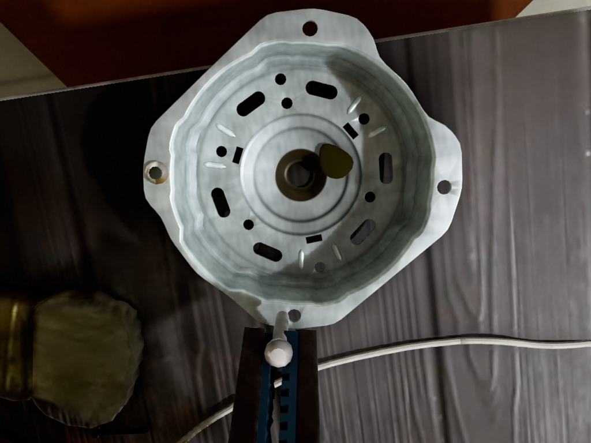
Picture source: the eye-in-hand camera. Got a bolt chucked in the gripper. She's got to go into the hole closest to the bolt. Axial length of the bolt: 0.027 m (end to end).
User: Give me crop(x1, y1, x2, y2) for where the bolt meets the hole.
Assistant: crop(220, 270, 320, 370)
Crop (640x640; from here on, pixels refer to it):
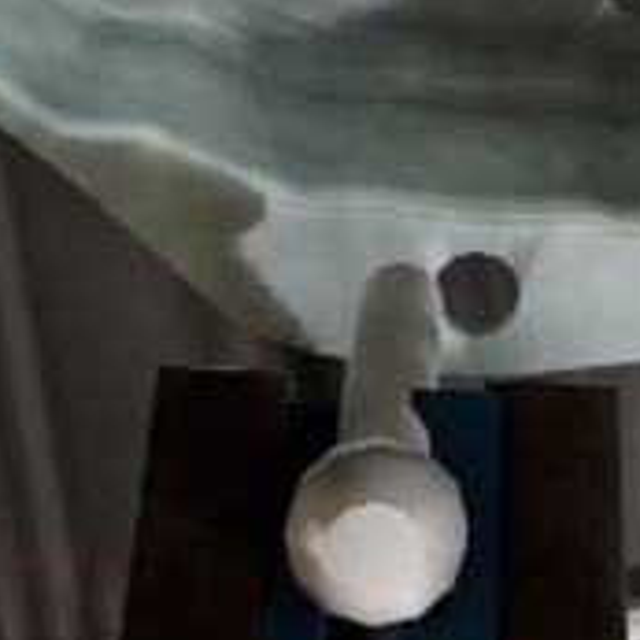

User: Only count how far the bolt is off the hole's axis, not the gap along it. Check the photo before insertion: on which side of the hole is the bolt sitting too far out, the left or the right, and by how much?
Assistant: The left, 4 mm

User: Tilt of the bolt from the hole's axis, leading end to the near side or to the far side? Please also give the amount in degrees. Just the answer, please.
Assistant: 0 degrees

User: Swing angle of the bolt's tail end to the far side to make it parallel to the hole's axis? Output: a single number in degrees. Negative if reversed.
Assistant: 0

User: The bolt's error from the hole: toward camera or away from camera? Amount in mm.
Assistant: Toward camera, 3 mm.

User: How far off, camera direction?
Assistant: 3 mm too close to the camera.
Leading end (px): (400, 297)
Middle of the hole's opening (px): (475, 294)
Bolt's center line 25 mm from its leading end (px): (377, 524)
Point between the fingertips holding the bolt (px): (389, 499)
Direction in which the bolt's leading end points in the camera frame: [0.01, -0.16, 0.99]
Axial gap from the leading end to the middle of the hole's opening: 8 mm
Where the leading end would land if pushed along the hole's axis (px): (404, 239)
